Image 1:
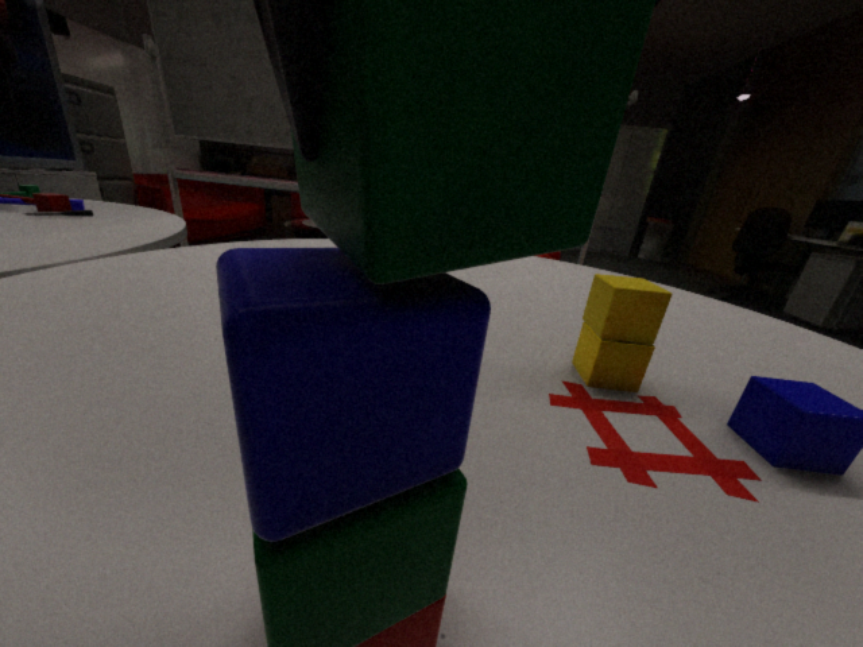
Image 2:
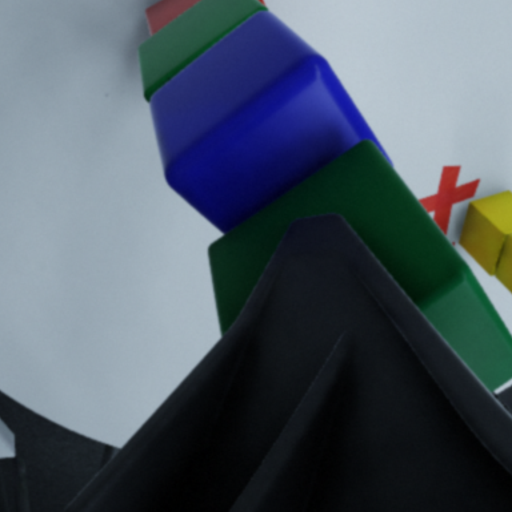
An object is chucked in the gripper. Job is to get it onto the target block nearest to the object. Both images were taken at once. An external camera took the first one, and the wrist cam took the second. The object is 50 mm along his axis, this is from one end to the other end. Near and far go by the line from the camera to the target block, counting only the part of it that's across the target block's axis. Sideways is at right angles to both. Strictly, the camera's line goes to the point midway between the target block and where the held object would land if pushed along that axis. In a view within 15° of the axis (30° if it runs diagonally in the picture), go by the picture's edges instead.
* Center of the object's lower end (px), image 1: (432, 230)
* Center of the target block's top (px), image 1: (345, 265)
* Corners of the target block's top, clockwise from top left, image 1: (222, 245), (396, 244), (490, 289), (233, 312)
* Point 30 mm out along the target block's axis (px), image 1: (345, 111)
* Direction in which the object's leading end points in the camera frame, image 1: [-0.04, 0.86, 0.51]
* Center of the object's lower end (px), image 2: (333, 247)
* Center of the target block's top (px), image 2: (294, 181)
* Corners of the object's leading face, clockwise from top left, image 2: (204, 244), (366, 133), (441, 245), (308, 332)
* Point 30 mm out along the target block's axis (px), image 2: (344, 256)
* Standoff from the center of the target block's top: 8.6 mm
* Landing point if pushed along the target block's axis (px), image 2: (320, 228)
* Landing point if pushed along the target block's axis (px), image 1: (429, 266)
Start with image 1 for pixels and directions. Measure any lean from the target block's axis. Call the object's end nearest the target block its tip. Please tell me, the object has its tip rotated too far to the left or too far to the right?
Too far to the right.
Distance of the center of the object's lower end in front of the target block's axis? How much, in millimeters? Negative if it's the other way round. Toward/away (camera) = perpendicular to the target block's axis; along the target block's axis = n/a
-5.1
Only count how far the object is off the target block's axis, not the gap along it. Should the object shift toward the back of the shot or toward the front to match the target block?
Toward the front
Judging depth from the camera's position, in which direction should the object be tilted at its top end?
Away from the camera's position
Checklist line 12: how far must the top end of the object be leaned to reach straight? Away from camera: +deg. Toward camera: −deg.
8°
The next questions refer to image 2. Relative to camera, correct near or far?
Near
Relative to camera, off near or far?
Far
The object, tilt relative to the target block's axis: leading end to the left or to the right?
Right
